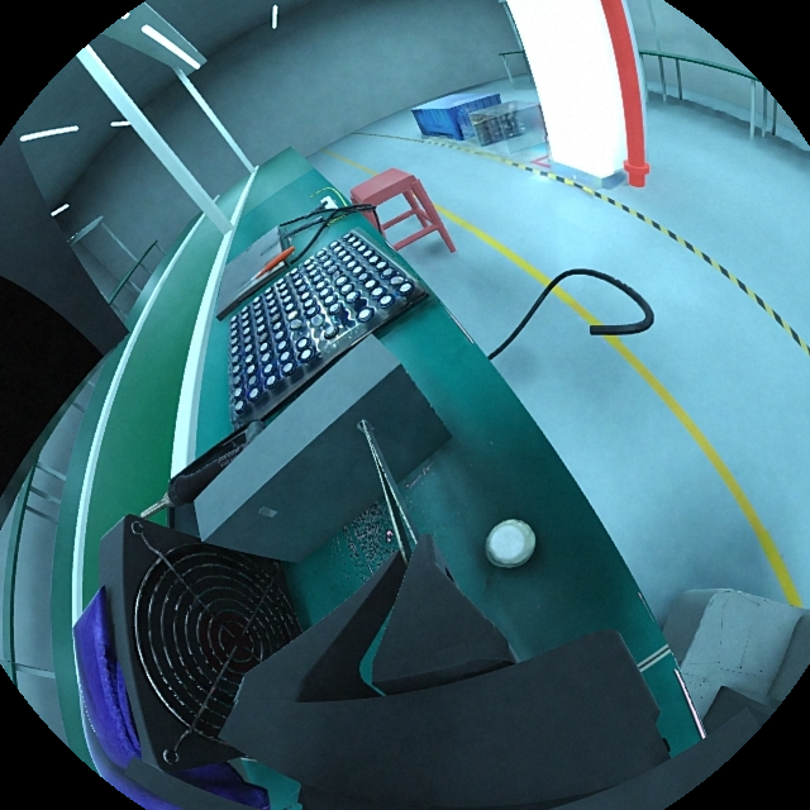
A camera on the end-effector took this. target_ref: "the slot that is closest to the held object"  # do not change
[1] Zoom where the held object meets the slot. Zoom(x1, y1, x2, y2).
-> zoom(300, 370, 430, 500)
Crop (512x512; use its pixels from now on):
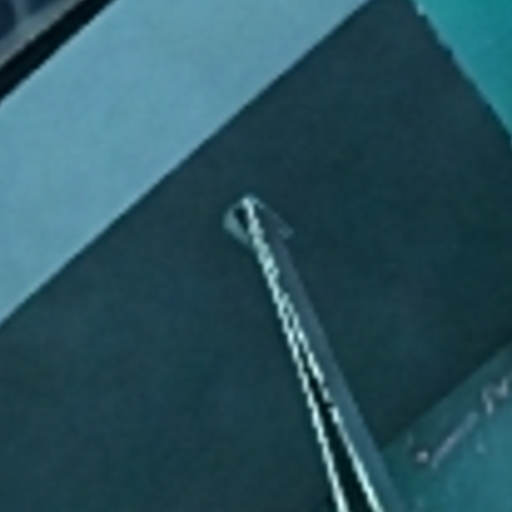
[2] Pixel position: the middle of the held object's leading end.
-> (255, 209)
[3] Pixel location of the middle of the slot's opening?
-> (255, 226)
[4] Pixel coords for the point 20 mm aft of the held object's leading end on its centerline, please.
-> (315, 368)
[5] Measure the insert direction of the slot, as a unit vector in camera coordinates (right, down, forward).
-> [-0.52, -0.59, 0.62]
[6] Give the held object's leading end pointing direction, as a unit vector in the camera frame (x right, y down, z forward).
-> [-0.36, -0.80, 0.47]
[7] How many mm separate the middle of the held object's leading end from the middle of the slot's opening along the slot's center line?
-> 4.9 mm
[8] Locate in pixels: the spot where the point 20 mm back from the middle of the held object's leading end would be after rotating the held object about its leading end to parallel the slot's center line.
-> (343, 332)
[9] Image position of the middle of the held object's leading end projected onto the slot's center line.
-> (274, 253)
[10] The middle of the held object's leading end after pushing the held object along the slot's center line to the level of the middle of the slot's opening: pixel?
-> (237, 182)
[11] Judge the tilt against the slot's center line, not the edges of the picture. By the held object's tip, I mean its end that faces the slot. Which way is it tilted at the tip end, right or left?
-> right
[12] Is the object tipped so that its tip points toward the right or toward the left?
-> Its tip points toward the right.
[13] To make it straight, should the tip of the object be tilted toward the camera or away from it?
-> The tip should be tilted 11° away from the camera.
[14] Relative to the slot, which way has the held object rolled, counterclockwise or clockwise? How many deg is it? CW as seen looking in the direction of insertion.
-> Unclear from this view: somewhere between 4 degrees clockwise and 28 degrees counterclockwise. A closer look or another angle would help.
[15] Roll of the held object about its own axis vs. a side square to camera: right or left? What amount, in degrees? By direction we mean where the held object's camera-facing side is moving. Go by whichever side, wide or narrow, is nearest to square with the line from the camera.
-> Can't tell exactly from this view: probably between 28 degrees left and 5 degrees right. A closer look or another angle would help.
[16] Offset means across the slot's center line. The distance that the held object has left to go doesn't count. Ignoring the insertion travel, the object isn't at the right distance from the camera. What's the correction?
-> Move it farther from the camera.
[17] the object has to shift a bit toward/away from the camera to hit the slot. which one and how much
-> away, 8.4 mm
